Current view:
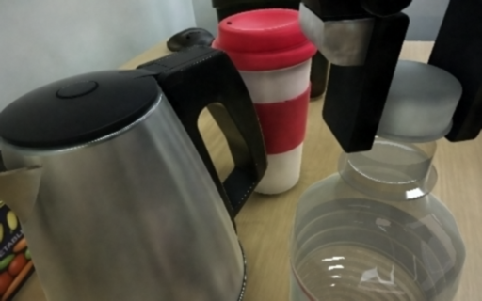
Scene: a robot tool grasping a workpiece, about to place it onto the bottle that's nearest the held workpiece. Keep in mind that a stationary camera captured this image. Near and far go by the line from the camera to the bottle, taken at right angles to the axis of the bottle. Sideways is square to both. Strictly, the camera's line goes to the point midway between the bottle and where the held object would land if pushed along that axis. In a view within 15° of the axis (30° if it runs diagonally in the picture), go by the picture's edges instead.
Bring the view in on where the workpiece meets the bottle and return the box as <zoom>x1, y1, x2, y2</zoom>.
<zoom>300, 40, 480, 220</zoom>
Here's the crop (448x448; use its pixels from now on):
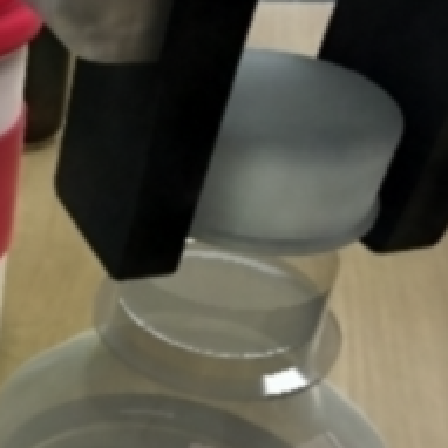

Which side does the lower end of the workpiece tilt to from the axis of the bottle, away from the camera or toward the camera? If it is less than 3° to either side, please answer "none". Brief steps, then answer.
If it were straight, the workpiece would be seen about 61° from end-on
It's seen about 61° from end-on
Its back end leans 61 - 61 = 0°
Answer: none

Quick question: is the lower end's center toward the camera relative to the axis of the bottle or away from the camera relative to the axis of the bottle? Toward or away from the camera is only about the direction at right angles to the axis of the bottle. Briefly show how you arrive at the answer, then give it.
Lower end at [239, 184], bottle at [216, 293]
Gap along the axis ≈ 15.1 mm
Pushed straight on, it lands at [217, 283]
Its miss has a component of 9.8 px away from the camera
Scale that way ≈ 4.41 px/mm
Offset = 9.8 / 4.41 = 2.2 mm
Answer: Away
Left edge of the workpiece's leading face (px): [117, 159]
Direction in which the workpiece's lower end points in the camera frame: [0.02, 0.78, 0.63]
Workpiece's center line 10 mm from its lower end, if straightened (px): [256, 108]
